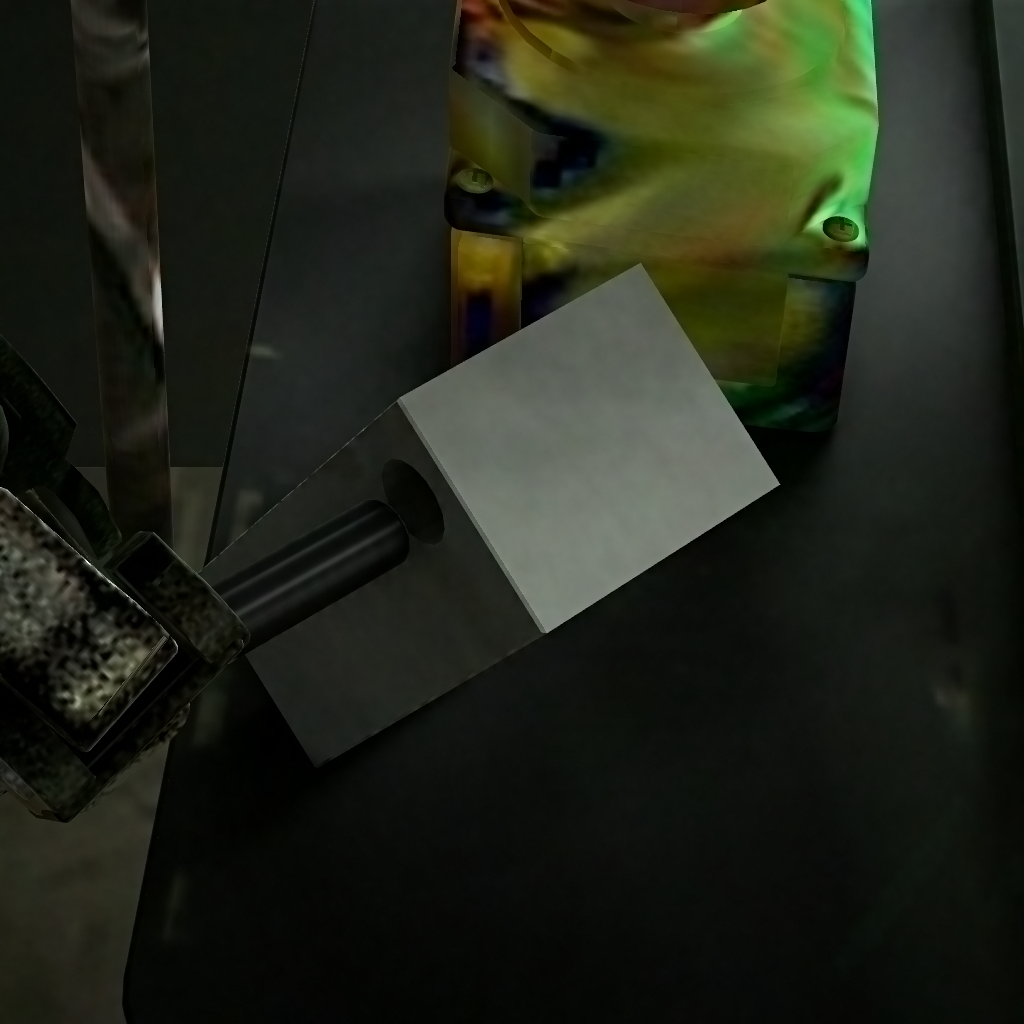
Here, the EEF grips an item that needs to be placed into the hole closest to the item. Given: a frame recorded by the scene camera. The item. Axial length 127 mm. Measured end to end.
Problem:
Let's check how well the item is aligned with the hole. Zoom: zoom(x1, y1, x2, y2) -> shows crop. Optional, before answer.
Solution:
zoom(190, 390, 510, 710)
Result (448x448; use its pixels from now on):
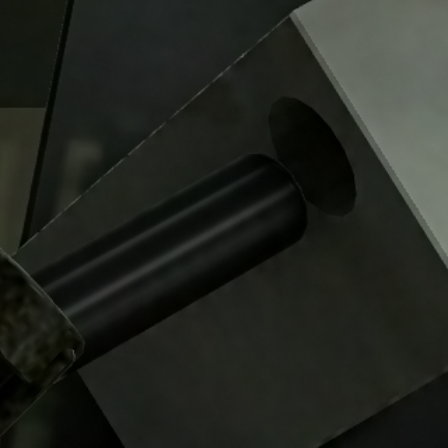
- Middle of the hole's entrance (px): (312,156)
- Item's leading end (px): (282,192)
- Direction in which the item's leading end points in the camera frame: [0.74, -0.43, 0.52]
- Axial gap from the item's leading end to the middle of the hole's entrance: 4 mm
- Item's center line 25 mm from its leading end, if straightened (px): (94,303)
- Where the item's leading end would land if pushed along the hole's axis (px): (310,175)
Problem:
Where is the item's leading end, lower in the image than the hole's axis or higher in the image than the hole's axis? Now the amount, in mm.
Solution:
Lower, 2 mm
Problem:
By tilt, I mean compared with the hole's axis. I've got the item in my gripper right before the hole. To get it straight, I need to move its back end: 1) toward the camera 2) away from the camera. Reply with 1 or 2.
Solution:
2
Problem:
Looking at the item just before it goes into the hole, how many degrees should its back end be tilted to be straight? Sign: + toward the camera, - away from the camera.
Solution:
-2°
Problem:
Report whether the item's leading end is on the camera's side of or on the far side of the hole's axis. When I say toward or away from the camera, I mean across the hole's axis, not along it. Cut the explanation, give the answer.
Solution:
Far side
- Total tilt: 2°
